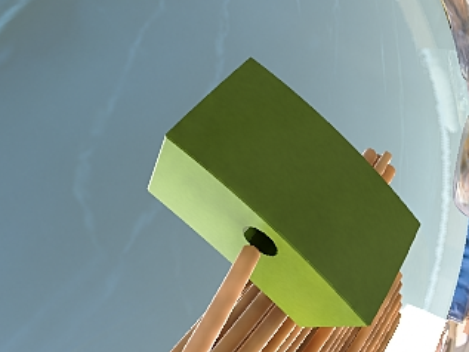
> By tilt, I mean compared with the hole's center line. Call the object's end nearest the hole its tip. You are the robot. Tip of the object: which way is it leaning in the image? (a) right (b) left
b
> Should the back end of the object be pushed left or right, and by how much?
Left, 9°
